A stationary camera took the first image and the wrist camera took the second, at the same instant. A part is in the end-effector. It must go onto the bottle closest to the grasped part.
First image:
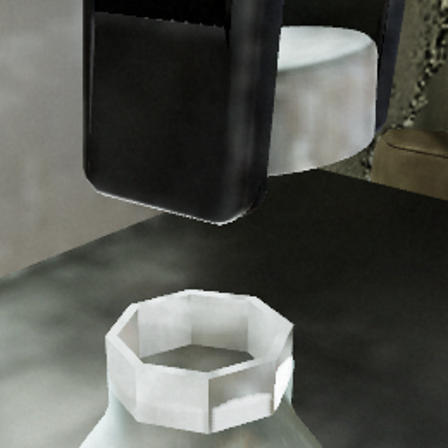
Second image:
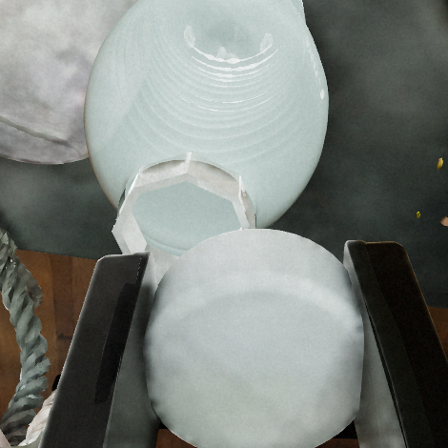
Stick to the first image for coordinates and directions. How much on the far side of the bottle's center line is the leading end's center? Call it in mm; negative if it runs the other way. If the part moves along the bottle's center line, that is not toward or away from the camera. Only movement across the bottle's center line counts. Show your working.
The first image: leading end at (252, 144), bottle at (198, 329)
The second image: leading end at (256, 319), bottle at (184, 236)
Let g be the gap along the axis, d the offset away from the first image's camera, and s the offset to the right in the first image
s ≈ 6.4 mm
In the first image it looks 23.9 mm out along the axis: 0.88 g + 0.48 d - 0.01 s = 23.9
In the second image it looks 9.8 mm out along the axis: 0.56 g - 0.58 d + 0.6 s = 9.8
Solving: g = 21.5 mm, d = 10.5 mm
Answer: 10.5

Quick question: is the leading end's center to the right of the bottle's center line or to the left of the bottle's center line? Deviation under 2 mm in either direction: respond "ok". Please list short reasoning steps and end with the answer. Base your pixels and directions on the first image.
Leading end at (252, 144), bottle at (198, 329)
Gap along the axis ≈ 21.6 mm
Pushed straight on, it lands at (247, 294)
Its miss has a component of 47.6 px right
Scale that way ≈ 7.42 px/mm
Offset = 47.6 / 7.42 = 6.4 mm
Answer: right

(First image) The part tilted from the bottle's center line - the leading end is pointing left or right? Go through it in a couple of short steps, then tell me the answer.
Leading end at (252, 144)
10 mm back along its center line: (250, 64)
If it were straight, that would be at (255, 64)
The difference has a component of 4.4 px left
At about 8.3 px/mm, that's 4.4 / 8.3 = 0.5 mm
Its tail end leans asin(0.5 / 10) = 3° that way, so its leading end points right
Answer: right

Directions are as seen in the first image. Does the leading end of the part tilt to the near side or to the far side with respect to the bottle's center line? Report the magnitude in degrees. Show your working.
If it were straight, the part would be seen about 72° from end-on
It's seen about 75° from end-on
Its tail end leans 75 - 72 = 3° to the far side, so its leading end points to the near side
Answer: near side, 3°
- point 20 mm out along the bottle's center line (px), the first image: (199, 185)
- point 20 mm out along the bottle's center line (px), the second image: (170, 314)
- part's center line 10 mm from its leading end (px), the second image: (258, 369)
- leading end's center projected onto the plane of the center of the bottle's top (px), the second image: (255, 235)

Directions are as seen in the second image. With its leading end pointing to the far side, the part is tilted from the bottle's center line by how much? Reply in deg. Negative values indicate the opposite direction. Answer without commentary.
4

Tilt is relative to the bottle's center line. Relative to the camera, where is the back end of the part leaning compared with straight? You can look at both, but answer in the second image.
Toward the camera
